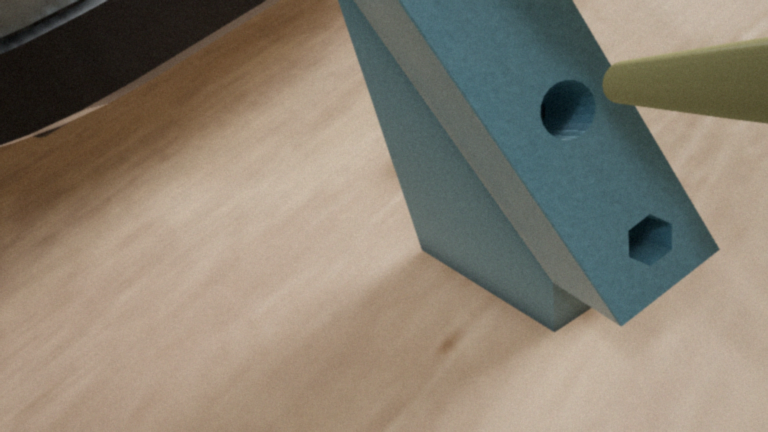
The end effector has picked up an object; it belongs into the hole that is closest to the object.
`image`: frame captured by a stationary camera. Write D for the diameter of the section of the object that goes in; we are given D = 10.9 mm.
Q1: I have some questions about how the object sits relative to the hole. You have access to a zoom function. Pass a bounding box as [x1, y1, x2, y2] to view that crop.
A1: [470, 0, 760, 290]
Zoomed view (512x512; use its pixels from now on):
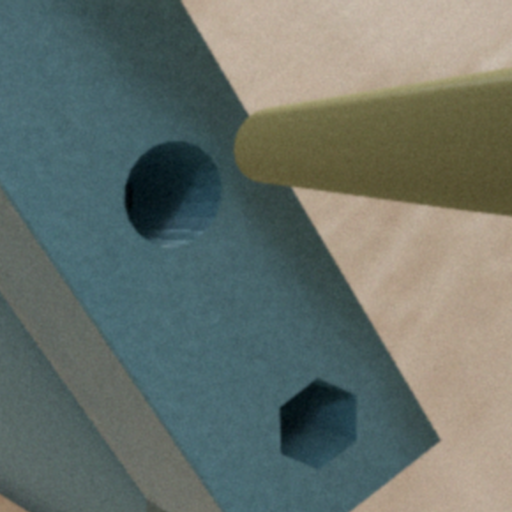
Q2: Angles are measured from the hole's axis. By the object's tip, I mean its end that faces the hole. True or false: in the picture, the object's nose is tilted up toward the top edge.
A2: True
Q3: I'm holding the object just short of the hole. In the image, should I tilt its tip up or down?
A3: Down
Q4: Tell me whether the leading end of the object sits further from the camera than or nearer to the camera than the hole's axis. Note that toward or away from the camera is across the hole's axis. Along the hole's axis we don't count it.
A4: Further
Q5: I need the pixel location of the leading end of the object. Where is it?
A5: [267, 145]
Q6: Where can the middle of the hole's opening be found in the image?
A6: [173, 194]
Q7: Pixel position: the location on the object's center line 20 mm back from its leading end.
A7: [392, 143]
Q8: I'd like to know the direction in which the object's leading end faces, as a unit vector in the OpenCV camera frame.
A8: [-0.16, -0.25, 0.96]
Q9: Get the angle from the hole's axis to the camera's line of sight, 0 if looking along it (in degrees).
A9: 28
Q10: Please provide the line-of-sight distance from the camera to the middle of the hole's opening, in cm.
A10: 12.1 cm
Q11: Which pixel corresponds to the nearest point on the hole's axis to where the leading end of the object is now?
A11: [199, 192]
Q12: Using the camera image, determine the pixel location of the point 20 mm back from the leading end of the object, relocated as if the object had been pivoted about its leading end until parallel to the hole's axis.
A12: [392, 128]
